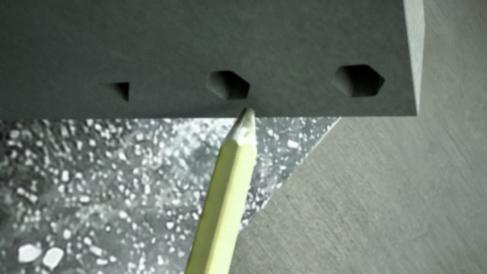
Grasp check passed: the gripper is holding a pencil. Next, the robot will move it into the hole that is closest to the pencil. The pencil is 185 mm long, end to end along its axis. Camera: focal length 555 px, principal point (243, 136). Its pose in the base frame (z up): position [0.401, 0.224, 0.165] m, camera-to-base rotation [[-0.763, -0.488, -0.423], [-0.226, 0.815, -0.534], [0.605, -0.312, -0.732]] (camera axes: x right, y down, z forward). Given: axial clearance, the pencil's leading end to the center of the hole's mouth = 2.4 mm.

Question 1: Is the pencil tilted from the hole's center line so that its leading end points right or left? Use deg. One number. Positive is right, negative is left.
-0.6
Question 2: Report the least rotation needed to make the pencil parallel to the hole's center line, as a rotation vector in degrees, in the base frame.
[1, 0, -1]
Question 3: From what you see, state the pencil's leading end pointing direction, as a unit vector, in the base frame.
[0.02, -1.00, 0.01]
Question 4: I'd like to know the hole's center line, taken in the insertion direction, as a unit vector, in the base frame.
[0.00, -1.00, 0.00]
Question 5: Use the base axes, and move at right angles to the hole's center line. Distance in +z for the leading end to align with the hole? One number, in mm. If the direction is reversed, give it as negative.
-0.4
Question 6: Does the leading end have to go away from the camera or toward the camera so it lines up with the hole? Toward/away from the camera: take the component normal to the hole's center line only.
toward
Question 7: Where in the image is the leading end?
(249, 109)
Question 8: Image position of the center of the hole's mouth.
(227, 85)
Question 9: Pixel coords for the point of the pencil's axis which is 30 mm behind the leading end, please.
(214, 239)
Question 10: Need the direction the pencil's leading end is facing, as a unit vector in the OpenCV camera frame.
[0.22, -0.83, 0.52]
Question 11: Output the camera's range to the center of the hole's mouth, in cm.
11.7 cm
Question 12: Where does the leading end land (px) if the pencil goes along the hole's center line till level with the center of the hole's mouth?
(251, 100)
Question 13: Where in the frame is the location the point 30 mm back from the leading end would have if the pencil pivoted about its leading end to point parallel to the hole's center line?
(213, 238)
